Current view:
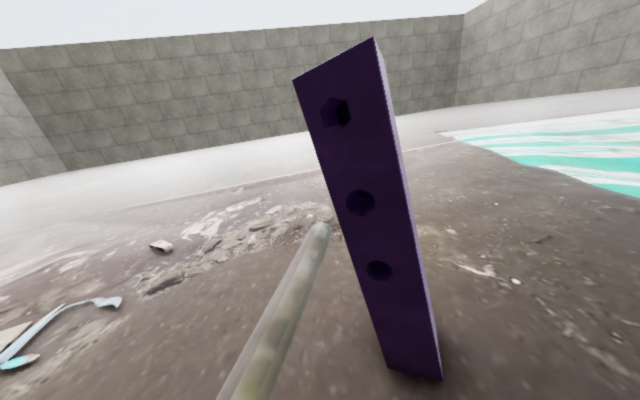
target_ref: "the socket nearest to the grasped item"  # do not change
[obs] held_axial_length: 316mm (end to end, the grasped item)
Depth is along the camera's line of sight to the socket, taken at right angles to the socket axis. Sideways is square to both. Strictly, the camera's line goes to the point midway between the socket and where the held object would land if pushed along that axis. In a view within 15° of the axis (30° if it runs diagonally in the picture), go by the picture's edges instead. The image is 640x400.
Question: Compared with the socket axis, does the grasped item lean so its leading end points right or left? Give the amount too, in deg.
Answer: 6.1 degrees left

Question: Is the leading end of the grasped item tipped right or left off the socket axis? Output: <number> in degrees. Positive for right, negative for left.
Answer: -6.1

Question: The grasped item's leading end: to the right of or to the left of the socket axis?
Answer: left

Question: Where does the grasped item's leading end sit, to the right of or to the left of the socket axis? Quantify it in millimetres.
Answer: 7.3 mm left

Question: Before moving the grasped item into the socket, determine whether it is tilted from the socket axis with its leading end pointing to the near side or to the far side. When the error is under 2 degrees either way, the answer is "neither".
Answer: near side

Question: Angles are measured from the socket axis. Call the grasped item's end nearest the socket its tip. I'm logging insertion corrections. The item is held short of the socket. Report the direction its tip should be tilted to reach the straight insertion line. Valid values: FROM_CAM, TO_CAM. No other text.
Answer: FROM_CAM

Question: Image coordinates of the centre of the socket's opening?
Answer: (359, 203)

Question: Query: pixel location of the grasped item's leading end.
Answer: (323, 228)

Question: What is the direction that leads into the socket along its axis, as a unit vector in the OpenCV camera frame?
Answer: [0.36, -0.41, 0.84]

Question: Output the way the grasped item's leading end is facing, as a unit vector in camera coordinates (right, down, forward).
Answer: [0.28, -0.50, 0.82]

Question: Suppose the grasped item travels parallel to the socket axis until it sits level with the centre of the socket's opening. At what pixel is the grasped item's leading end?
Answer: (342, 198)
